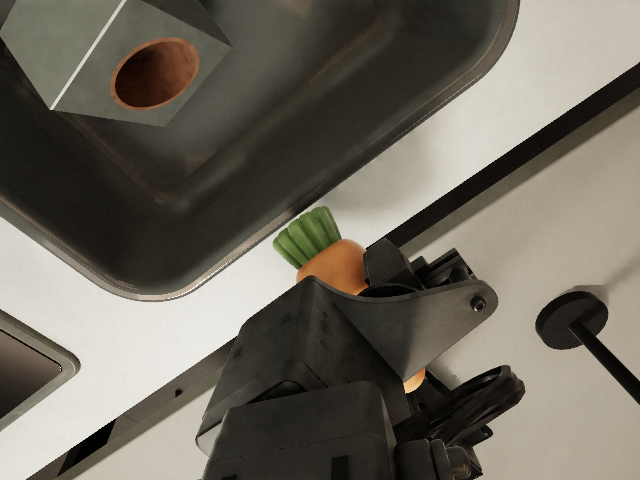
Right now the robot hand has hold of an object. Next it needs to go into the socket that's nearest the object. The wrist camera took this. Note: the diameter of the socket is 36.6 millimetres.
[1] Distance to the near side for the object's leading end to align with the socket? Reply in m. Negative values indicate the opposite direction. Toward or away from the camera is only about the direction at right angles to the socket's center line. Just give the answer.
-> +0.021

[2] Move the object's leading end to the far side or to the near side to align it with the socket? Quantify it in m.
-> near side, 0.021 m

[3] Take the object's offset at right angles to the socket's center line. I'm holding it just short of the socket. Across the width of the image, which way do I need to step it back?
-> To the left.

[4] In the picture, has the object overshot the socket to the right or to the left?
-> It has overshot to the right.

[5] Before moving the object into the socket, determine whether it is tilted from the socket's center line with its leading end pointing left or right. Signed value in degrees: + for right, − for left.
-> 0
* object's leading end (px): (294, 219)
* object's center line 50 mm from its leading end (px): (358, 308)
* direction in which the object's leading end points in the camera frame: [-0.58, -0.81, 0.10]
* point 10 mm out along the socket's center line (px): (170, 94)

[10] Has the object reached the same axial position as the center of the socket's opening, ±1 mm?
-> no
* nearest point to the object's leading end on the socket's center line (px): (266, 228)
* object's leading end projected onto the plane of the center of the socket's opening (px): (197, 85)
